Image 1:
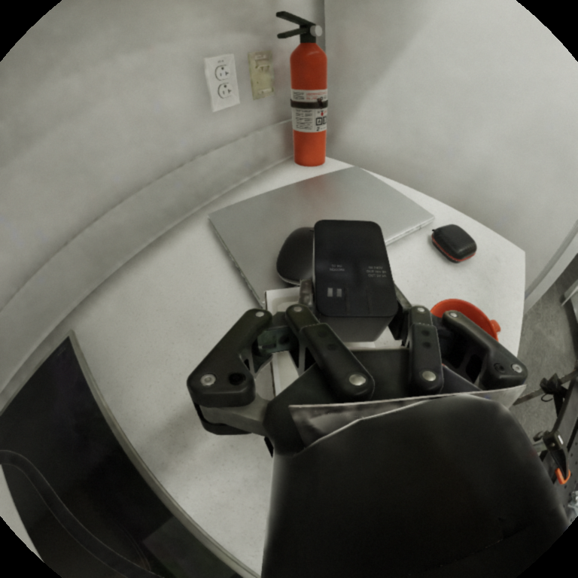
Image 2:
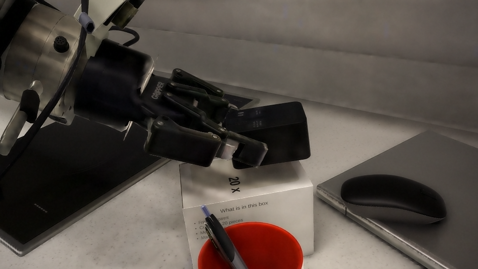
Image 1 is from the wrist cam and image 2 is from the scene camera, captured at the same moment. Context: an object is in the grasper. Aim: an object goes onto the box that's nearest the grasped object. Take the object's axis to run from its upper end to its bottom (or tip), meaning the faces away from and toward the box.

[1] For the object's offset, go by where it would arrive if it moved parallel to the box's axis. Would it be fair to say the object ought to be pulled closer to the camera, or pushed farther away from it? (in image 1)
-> pulled
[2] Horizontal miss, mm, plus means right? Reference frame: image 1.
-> 6.7 mm
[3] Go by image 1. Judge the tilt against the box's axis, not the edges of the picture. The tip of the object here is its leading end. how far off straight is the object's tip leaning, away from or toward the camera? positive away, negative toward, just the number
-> +5°
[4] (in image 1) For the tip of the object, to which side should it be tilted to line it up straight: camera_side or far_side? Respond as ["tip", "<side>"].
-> ["tip", "camera_side"]
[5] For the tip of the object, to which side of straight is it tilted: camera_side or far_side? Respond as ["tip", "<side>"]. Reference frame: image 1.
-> ["tip", "far_side"]
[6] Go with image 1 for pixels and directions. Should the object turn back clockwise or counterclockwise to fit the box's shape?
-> counterclockwise
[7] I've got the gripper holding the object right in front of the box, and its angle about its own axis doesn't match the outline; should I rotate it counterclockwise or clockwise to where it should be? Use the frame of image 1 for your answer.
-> Rotate it 10° counterclockwise.
